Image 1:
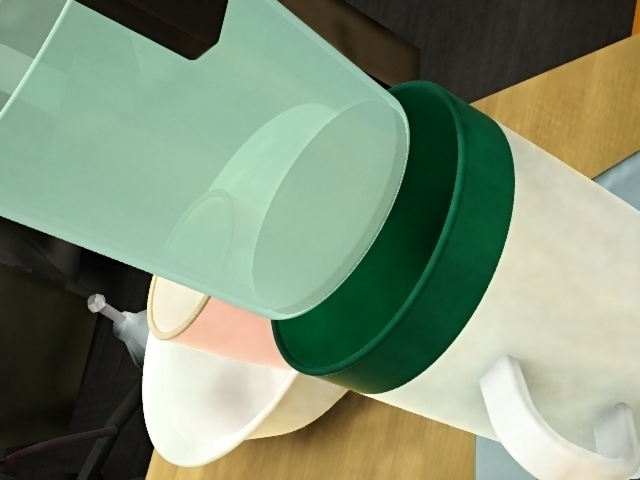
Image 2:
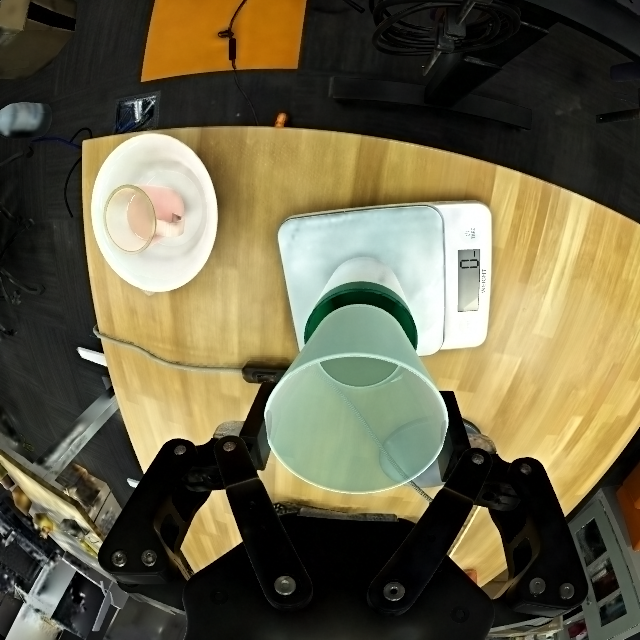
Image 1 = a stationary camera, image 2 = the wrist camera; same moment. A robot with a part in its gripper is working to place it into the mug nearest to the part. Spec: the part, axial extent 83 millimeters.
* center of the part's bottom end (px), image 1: (330, 207)
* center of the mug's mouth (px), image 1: (358, 224)
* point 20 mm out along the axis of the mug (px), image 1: (288, 190)
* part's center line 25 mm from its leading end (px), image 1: (242, 157)
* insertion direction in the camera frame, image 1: [0.81, 0.38, 0.45]
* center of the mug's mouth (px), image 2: (360, 343)
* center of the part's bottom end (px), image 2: (359, 347)
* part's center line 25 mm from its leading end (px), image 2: (358, 367)
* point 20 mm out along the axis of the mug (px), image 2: (359, 359)
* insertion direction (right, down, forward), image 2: [0.14, -0.43, 0.89]
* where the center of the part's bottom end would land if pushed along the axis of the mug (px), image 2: (360, 341)
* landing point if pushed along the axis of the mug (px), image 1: (357, 220)
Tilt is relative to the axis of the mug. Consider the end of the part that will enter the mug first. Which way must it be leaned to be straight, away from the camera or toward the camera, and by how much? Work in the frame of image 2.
Toward the camera, 4°
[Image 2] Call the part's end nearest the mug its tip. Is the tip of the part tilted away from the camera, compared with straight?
Yes
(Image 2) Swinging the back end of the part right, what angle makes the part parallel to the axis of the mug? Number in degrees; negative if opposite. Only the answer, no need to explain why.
-1
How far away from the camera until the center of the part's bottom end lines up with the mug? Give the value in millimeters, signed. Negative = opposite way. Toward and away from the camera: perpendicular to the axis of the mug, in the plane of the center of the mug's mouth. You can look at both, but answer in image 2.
1.0
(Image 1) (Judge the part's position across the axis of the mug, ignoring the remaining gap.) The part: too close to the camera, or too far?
Too far
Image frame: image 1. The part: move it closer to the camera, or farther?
Closer
